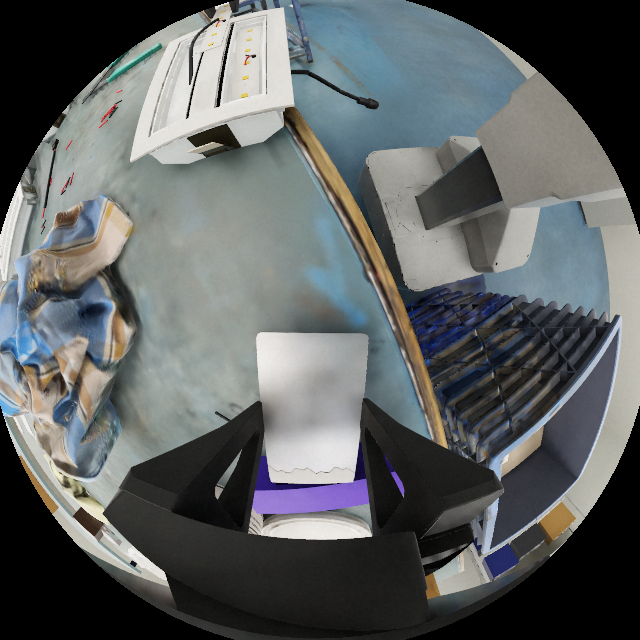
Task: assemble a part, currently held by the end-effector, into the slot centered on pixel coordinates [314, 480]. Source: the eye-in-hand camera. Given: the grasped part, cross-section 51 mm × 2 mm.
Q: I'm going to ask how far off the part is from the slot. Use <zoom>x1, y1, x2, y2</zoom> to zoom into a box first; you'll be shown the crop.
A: <zoom>190, 290, 430, 530</zoom>
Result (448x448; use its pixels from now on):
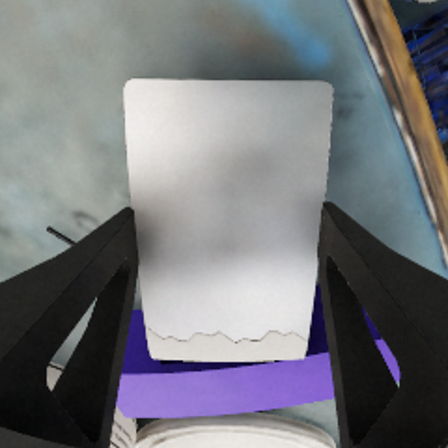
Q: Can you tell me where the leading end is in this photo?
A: [227, 360]
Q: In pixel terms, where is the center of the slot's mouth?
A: [231, 355]
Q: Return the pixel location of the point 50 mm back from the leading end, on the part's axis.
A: [227, 238]
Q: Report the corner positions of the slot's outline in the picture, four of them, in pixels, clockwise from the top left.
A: [160, 358], [305, 340], [307, 347], [159, 364]
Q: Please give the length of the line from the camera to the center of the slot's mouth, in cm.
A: 16.1 cm
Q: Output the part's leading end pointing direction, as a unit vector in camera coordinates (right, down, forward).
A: [-0.02, 0.99, 0.13]
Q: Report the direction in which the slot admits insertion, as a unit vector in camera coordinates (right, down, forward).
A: [0.20, 0.96, 0.18]
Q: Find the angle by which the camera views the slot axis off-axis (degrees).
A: 41 degrees
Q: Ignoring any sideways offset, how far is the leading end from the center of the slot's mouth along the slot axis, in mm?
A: 7.1 mm
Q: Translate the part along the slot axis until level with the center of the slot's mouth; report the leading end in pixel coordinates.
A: [232, 372]
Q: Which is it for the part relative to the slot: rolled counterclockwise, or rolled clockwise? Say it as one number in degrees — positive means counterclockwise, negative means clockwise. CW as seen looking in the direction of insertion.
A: +1
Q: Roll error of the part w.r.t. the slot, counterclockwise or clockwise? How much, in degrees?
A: Counterclockwise, 1 degree
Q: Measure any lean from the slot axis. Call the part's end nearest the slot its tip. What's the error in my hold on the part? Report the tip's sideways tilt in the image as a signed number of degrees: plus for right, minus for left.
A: -13°
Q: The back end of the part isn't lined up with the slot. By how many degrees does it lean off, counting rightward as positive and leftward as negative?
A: +13°
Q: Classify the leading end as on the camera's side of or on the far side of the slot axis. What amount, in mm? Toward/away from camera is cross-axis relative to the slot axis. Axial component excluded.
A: Camera's side, 7.8 mm
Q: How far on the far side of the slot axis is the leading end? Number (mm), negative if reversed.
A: -7.8
